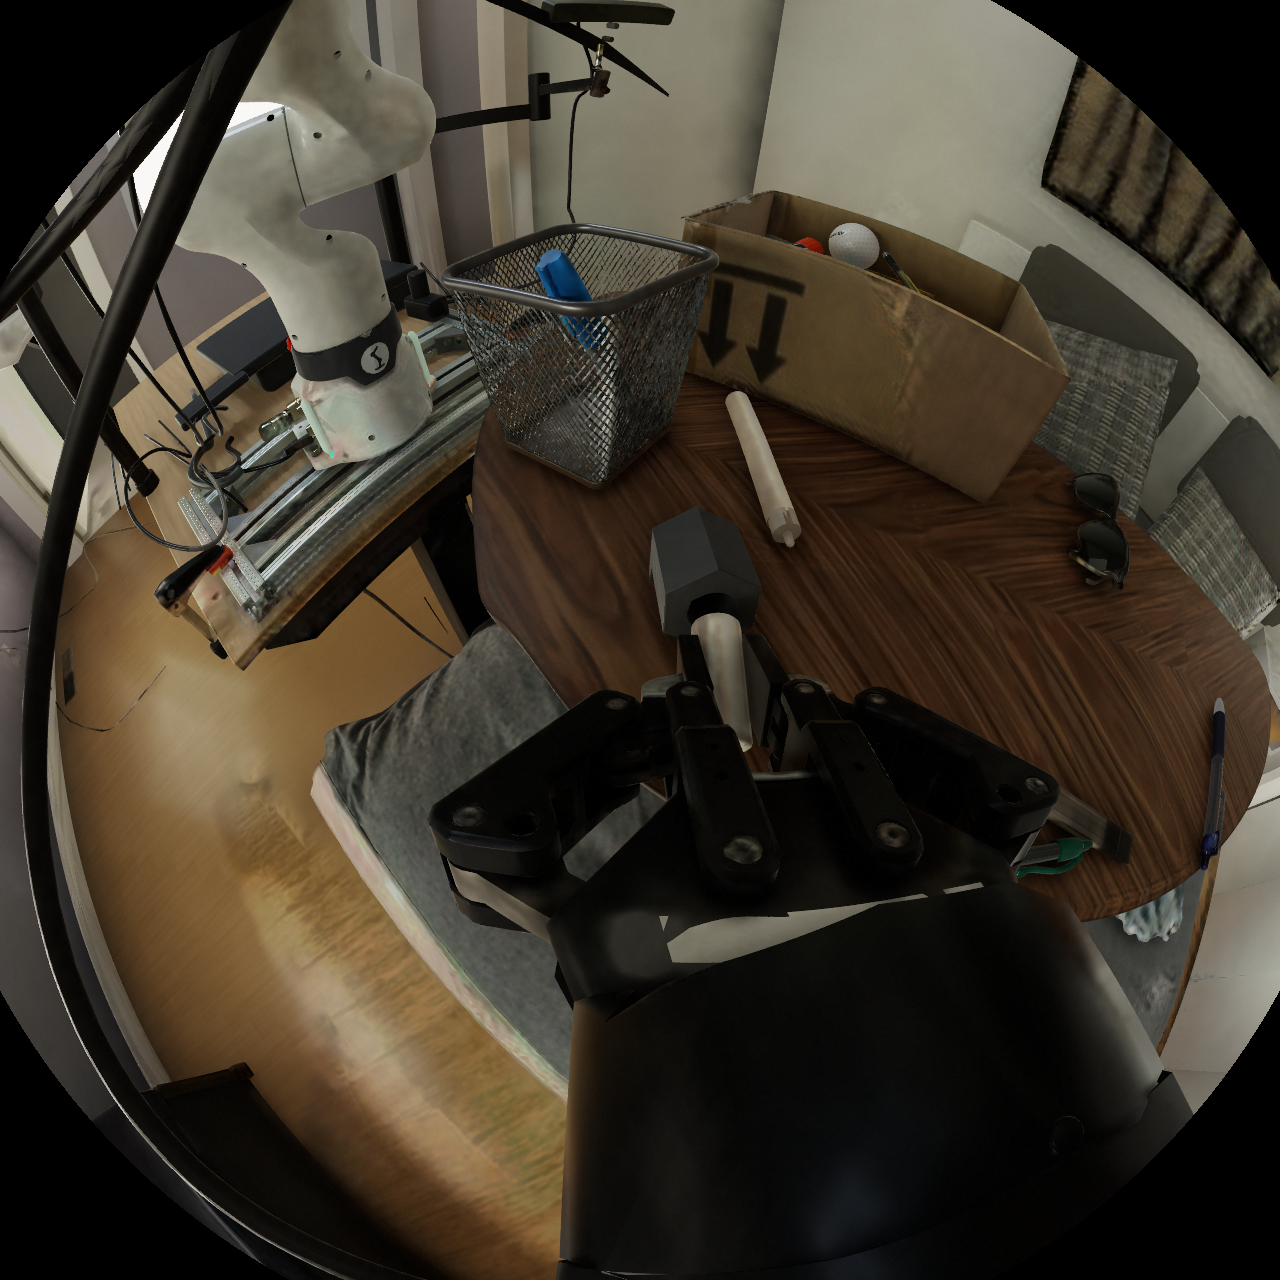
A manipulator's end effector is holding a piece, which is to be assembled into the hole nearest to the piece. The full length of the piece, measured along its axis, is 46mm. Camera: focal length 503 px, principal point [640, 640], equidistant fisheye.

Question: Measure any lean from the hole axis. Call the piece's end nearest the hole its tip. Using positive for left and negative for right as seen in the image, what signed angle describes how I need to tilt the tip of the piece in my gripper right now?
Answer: 8.3°

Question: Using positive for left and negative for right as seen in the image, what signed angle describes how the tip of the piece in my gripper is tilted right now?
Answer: -8.3°

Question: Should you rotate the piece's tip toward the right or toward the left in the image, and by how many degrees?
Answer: Toward the left, 8.3°

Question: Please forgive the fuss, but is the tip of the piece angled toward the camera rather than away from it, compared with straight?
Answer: Yes

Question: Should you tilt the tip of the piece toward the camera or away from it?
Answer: away

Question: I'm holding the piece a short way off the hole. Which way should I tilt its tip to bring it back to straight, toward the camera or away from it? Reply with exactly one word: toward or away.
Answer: away
